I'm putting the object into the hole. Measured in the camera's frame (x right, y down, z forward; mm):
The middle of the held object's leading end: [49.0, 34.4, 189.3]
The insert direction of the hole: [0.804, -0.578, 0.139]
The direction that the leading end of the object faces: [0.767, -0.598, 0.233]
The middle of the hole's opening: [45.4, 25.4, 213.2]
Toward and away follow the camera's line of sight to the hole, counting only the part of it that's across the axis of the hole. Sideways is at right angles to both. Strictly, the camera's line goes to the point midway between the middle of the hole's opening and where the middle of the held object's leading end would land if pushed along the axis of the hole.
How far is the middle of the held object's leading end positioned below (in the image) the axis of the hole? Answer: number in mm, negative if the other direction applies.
15.0
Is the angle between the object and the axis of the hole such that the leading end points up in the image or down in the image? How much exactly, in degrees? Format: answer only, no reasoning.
up, 3.5°
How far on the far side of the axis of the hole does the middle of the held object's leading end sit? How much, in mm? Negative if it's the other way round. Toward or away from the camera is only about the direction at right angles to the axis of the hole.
-20.2
